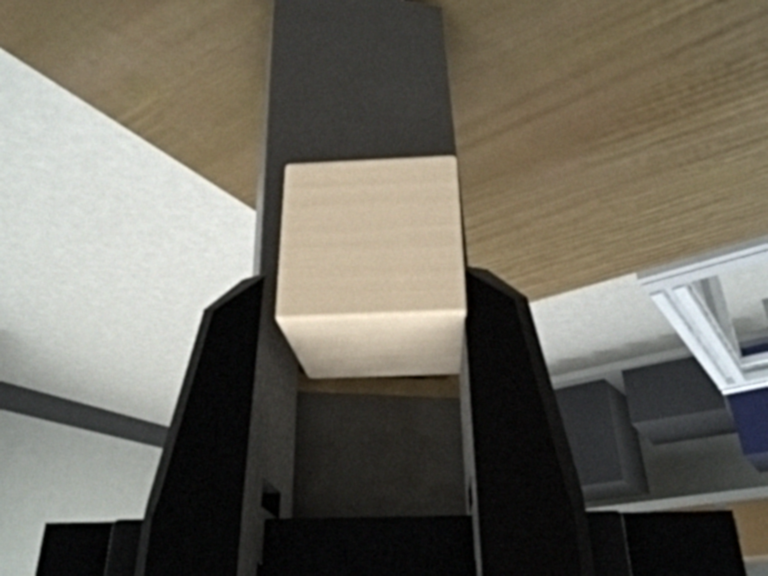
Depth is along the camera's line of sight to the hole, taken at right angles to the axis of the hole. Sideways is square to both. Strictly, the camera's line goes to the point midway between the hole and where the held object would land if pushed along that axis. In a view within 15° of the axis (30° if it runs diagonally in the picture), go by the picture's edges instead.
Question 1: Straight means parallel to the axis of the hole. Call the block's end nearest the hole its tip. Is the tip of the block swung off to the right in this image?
Yes.

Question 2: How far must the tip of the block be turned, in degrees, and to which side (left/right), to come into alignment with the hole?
15 degrees, left

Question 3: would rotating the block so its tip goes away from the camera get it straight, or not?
no

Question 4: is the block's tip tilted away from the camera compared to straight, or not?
yes

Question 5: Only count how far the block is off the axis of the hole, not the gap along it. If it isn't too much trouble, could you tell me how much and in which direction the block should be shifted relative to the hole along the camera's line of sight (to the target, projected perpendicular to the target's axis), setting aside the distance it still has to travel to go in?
8.8 mm away from the camera

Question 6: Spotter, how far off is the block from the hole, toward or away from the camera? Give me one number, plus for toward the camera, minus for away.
+8.8 mm

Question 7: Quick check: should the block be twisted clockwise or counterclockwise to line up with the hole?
counterclockwise
